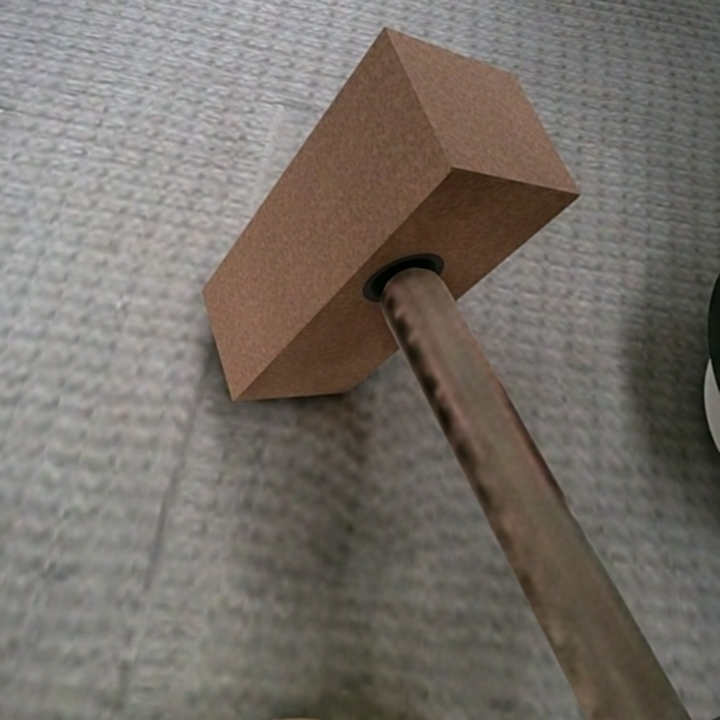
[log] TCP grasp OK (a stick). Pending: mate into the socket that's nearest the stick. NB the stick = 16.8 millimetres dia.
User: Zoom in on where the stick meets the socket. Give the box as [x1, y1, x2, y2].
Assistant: [300, 210, 660, 570]
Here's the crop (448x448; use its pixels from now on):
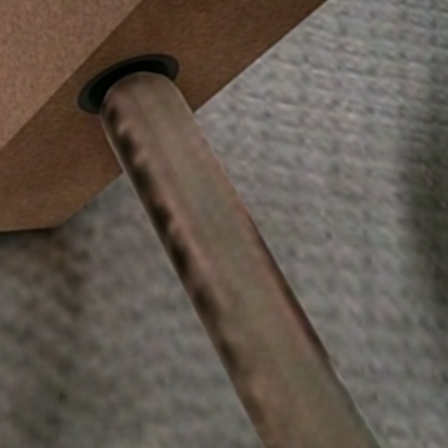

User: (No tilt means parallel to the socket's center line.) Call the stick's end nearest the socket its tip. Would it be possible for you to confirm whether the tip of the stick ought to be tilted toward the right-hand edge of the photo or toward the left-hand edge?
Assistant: It ought to be tilted toward the right-hand edge.

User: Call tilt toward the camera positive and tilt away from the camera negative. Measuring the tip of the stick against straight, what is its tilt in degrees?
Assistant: -9°

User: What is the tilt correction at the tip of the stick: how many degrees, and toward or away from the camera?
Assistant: 9° toward the camera
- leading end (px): (131, 91)
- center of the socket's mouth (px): (128, 85)
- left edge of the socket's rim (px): (88, 102)
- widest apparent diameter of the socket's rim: 87 px
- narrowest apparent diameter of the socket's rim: 38 px
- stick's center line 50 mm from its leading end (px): (244, 303)
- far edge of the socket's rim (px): (135, 102)
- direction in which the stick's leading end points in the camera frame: [-0.35, -0.79, 0.51]
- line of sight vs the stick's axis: 56°
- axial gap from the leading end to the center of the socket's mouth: 1.2 mm
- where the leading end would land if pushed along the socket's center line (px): (129, 86)
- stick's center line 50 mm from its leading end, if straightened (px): (226, 323)
